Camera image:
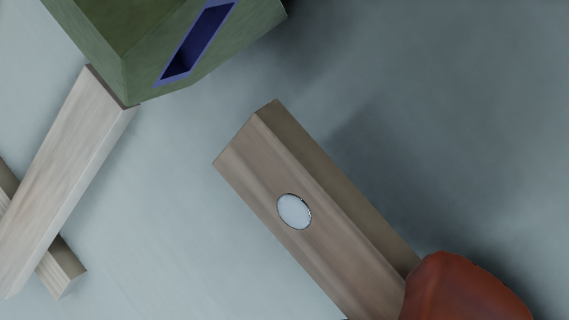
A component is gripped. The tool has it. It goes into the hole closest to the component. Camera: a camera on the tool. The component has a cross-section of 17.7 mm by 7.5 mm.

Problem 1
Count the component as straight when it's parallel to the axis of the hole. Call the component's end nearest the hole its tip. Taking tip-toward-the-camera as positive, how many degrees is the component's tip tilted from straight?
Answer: 6 degrees
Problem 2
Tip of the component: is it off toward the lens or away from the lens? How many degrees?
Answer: Toward the lens, 6°
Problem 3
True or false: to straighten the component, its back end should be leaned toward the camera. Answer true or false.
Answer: true
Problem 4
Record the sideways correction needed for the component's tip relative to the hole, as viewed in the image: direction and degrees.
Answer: Right, 2°
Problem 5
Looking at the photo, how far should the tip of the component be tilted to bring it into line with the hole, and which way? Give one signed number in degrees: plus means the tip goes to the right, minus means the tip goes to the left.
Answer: 2°
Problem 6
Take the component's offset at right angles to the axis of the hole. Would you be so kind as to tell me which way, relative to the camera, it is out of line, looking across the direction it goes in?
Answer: Away from the camera
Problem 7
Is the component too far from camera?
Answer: Yes
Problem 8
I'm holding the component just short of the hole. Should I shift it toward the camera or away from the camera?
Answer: I should shift it toward the camera.
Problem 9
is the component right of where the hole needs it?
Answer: no
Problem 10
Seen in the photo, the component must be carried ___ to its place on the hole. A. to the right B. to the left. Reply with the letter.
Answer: A
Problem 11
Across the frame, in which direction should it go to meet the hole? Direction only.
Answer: right
